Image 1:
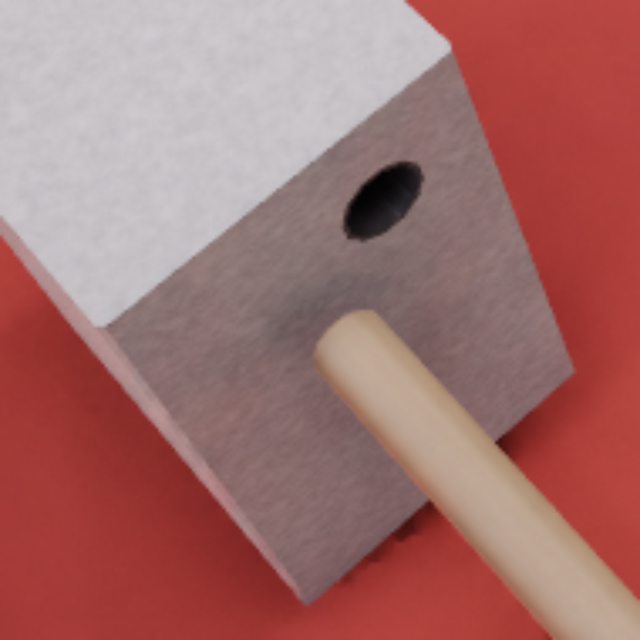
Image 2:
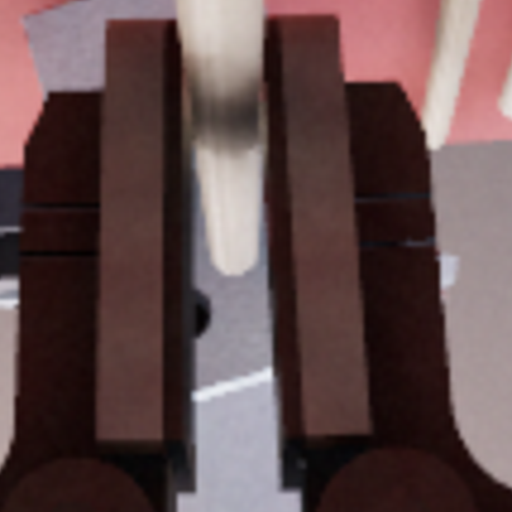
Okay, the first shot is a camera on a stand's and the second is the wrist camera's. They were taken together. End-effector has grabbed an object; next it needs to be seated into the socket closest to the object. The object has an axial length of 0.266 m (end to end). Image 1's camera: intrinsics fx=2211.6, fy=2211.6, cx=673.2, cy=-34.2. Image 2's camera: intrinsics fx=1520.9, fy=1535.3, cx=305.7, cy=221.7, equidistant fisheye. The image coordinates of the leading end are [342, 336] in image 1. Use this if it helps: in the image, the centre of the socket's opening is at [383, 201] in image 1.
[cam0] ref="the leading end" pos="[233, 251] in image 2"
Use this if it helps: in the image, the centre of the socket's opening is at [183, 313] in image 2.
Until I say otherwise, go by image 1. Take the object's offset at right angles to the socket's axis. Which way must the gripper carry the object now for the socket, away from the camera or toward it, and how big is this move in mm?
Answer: Toward the camera, 4.4 mm.
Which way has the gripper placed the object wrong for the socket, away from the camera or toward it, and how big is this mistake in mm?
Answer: Away from the camera, 4.4 mm.
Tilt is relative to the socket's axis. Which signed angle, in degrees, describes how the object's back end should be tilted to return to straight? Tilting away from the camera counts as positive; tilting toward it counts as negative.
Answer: -3°
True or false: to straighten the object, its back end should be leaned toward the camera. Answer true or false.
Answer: true
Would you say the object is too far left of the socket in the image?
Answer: Yes
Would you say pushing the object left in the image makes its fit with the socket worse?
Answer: Yes
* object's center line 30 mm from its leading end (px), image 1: [574, 595]
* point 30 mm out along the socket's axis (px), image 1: [617, 437]
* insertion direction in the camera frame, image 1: [-0.67, -0.55, 0.51]
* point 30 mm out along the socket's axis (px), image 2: [175, 295]
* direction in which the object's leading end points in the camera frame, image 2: [-0.04, 0.19, 0.98]
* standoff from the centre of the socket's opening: 4.1 mm
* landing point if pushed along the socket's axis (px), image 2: [233, 254]
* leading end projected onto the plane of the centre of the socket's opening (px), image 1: [313, 306]
